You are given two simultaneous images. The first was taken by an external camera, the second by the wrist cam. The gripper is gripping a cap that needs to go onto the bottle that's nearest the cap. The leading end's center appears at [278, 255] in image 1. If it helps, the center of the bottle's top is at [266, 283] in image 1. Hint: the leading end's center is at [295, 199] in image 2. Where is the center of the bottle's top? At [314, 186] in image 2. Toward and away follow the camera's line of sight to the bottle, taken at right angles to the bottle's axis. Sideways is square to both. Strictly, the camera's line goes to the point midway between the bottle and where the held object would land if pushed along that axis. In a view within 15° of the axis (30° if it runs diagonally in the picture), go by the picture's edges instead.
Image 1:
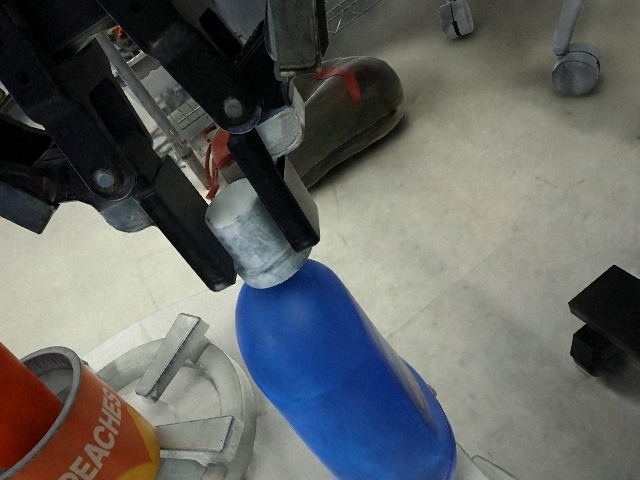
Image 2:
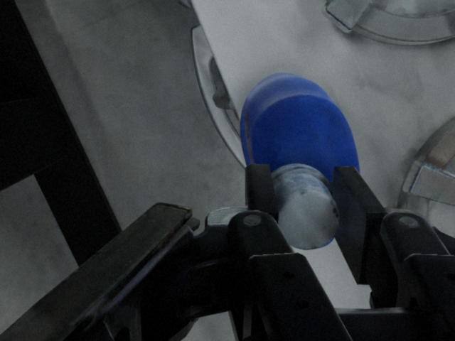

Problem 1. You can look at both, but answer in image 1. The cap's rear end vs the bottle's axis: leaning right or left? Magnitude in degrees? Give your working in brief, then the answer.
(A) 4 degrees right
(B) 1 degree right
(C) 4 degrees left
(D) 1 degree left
Leading end at [278, 255]
20 mm back along its center line: [240, 211]
If it were straight, that would be at [245, 210]
The difference has a component of 4.5 px left
At about 3.54 px/mm, that's 4.5 / 3.54 = 1.3 mm
Its rear end leans asin(1.3 / 20) = 4° that way, so its leading end points right
So: C
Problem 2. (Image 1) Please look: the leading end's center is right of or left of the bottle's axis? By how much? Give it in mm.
right, 8.1 mm
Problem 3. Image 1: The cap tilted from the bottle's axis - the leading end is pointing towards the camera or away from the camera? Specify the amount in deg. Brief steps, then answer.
If it were straight, the cap would be seen about 52° from end-on
It's seen about 54° from end-on
Its rear end leans 54 - 52 = 2° away from the camera, so its leading end points towards the camera
So: towards, 2 degrees
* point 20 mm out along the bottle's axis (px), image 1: [232, 240]
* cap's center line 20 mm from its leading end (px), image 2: [306, 216]
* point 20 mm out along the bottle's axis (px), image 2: [323, 201]
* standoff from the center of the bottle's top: 5.8 mm
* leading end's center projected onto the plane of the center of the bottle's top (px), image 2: [293, 195]
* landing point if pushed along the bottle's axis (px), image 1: [286, 266]
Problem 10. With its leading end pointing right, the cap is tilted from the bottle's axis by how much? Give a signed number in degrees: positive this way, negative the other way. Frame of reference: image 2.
-4
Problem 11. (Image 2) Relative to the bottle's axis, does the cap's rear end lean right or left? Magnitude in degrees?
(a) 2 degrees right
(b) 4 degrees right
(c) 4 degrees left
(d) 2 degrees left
b
